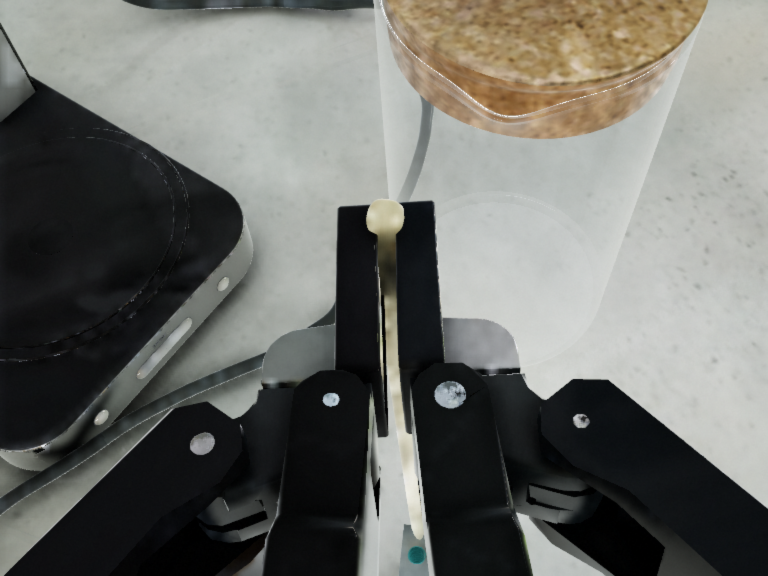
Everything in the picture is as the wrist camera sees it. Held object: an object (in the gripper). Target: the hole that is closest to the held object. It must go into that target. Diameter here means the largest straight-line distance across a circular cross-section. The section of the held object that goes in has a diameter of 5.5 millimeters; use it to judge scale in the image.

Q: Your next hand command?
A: Move the object 1.2 mm left and 6.4 mm down in the image. Then push it straight in.
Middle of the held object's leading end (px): (419, 536)
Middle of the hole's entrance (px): (416, 555)
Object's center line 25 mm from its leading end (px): (417, 519)
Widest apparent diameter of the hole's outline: 17 px
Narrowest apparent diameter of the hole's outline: 16 px
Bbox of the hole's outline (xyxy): [408, 547, 424, 563]
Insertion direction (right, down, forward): [0.05, 0.51, 0.86]
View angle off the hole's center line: 13°

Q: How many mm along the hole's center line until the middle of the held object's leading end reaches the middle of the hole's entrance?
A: Can't tell exactly from nearly end-on: probably 0 to 18 mm. A side view would settle it.
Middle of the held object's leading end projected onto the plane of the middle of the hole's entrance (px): (419, 538)
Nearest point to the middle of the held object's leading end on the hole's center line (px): (416, 553)
